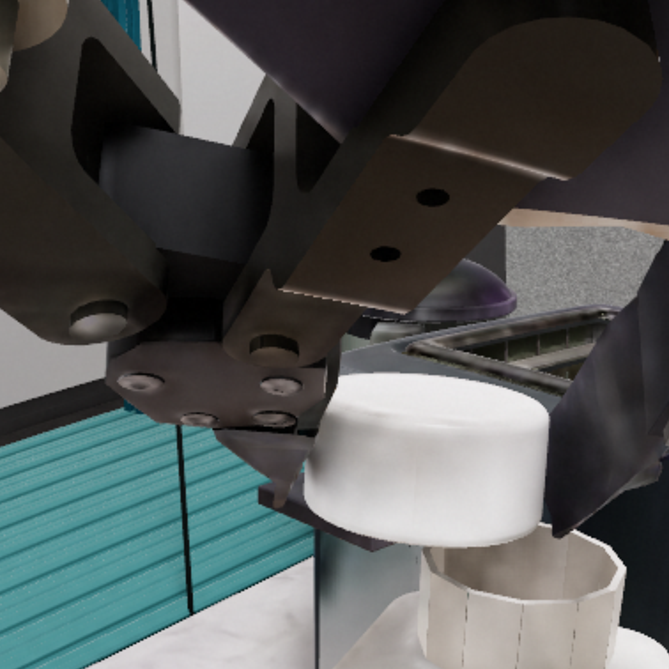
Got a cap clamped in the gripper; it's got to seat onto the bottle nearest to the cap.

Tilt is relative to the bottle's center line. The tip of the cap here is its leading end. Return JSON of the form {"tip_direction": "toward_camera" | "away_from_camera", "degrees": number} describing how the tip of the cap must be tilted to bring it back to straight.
{"tip_direction": "away_from_camera", "degrees": 5}
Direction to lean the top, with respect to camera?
Toward the camera.
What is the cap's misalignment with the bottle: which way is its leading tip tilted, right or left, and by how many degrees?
Left, 3 degrees
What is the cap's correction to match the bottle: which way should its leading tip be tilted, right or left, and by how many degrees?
Right, 3 degrees
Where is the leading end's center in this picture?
[422, 509]
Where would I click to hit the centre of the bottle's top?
[524, 558]
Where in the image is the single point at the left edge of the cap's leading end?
[303, 496]
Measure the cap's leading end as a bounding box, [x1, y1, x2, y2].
[303, 475, 539, 550]
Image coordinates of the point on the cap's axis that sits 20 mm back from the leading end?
[432, 398]
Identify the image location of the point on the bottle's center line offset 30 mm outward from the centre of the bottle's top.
[537, 396]
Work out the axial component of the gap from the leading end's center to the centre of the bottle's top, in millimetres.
8.2 mm
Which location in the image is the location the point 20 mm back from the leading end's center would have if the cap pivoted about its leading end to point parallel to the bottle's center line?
[426, 400]
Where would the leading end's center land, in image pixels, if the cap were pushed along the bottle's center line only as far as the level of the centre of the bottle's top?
[420, 551]
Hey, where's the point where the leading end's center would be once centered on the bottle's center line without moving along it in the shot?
[528, 516]
